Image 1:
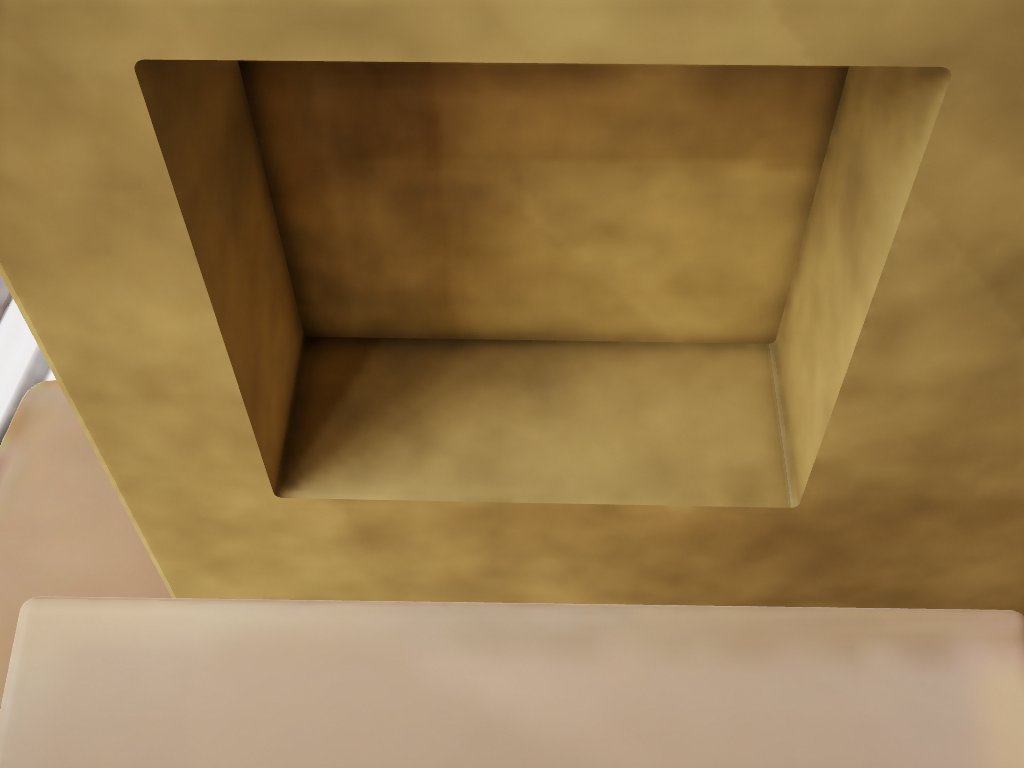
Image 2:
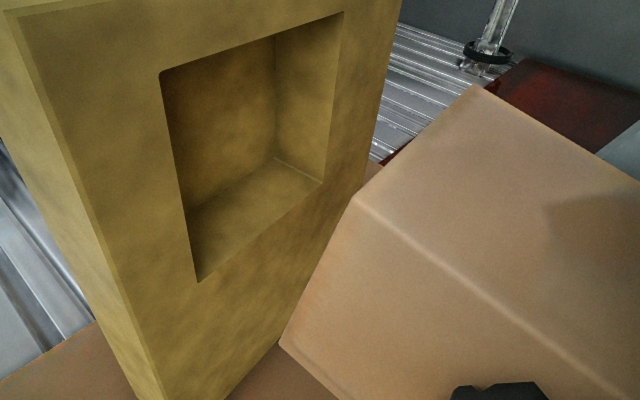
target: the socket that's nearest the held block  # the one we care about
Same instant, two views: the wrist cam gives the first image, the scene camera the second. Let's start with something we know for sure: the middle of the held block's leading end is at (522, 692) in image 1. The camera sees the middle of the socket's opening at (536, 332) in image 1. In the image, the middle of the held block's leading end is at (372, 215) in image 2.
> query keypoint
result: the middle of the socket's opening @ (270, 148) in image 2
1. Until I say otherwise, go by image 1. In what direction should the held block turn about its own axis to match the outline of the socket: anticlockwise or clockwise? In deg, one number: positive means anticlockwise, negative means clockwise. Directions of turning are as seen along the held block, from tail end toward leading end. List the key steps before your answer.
Across its leading end, its midline runs from (162, 687) to (884, 698)
Matched to the socket, that would run from (163, 687) to (885, 697)
So it's rolled about 0°
Answer: 0
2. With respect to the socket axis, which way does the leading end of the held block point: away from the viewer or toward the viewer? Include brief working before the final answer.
If it were straight, the held block would be seen about 68° from end-on
It's seen about 80° from end-on
Its tail end leans 80 - 68 = 12° away from the viewer, so its leading end points toward the viewer
Answer: toward
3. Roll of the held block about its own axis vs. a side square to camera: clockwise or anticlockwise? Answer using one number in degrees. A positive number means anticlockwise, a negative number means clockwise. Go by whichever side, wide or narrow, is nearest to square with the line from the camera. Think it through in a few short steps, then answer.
Across its leading end, its midline runs from (162, 687) to (884, 698)
Square to the camera, that would run from (162, 687) to (884, 698)
So it's rolled about 0°
Answer: 0
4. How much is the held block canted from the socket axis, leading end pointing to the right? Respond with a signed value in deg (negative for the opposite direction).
-1
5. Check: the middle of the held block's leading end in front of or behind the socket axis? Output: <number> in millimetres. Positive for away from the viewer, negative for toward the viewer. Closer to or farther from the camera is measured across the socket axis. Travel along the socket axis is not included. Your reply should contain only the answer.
3.9
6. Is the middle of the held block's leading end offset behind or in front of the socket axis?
behind
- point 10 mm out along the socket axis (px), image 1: (534, 416)
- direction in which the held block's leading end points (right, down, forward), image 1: [0.02, -0.91, 0.42]
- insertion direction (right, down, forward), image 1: [0.03, -0.79, 0.61]
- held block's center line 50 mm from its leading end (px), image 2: (552, 349)
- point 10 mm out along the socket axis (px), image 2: (298, 162)
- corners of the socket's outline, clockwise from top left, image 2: (157, 72), (344, 10), (322, 183), (197, 284)
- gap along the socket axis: 34.8 mm
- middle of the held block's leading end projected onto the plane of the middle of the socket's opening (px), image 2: (269, 160)
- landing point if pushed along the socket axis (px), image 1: (530, 357)
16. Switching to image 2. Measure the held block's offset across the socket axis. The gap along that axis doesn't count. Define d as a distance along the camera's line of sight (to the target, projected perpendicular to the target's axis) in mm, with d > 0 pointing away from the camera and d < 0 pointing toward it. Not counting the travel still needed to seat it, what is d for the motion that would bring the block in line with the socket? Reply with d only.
-2.2
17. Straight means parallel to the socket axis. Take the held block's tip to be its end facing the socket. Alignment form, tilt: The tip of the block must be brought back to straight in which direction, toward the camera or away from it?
The tip must be brought back 9° away from the camera.
